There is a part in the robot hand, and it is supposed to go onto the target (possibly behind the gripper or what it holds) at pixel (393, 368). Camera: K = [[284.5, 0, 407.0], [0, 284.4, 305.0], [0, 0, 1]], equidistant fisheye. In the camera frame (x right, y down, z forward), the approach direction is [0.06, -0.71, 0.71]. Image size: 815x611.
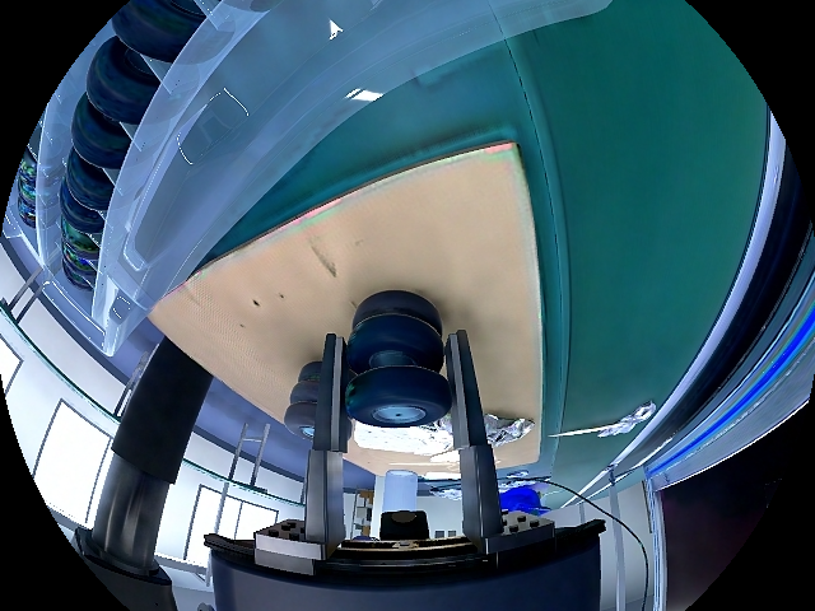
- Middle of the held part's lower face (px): (397, 385)
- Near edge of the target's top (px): (395, 341)
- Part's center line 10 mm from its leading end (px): (398, 407)
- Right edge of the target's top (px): (438, 372)
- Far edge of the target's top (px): (392, 389)
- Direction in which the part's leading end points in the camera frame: [-0.05, -0.76, 0.65]
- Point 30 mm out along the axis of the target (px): (387, 433)
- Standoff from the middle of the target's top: 7 mm
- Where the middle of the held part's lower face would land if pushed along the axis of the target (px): (399, 371)
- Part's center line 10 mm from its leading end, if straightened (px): (396, 406)
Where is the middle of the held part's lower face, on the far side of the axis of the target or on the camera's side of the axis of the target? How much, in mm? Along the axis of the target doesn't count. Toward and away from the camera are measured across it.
Far side, 1 mm
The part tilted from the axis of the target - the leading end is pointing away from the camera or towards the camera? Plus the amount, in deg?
Towards, 4 degrees
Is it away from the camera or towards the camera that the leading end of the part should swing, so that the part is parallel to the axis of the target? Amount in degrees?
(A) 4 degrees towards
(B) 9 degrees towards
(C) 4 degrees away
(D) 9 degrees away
C
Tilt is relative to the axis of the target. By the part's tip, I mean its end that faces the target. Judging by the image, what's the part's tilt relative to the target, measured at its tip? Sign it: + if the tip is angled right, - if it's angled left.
-7°
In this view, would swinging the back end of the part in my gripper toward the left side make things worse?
No
